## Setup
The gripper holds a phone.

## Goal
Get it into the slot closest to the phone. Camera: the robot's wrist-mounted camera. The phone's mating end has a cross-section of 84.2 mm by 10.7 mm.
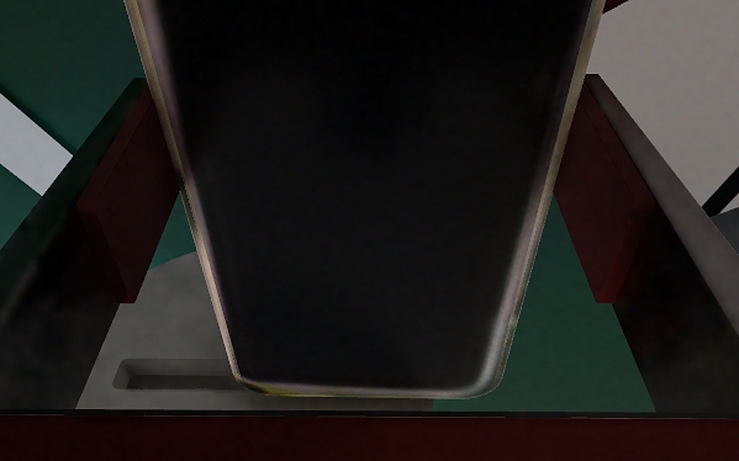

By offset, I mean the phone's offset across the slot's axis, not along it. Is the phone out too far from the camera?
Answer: No

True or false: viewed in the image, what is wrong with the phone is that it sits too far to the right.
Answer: True

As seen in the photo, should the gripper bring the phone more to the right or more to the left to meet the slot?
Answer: It should bring it more to the left.

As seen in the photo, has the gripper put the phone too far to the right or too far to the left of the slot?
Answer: It has put it too far to the right.
